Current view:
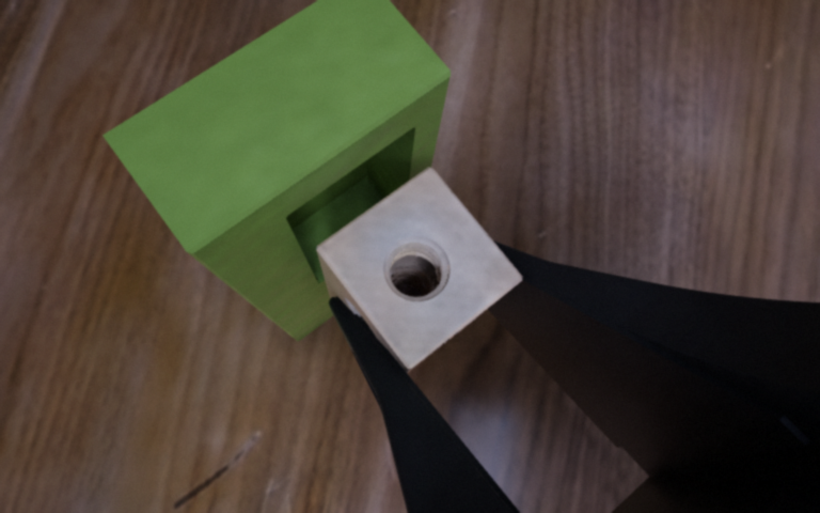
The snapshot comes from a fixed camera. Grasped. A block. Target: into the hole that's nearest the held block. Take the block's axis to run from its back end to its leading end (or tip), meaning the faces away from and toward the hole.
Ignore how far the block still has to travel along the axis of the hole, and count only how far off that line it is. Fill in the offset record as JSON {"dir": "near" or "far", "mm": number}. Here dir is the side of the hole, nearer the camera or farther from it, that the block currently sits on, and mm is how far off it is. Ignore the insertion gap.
{"dir": "far", "mm": 5.4}

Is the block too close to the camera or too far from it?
Too far

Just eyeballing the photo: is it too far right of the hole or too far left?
It's too far left.

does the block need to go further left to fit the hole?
no
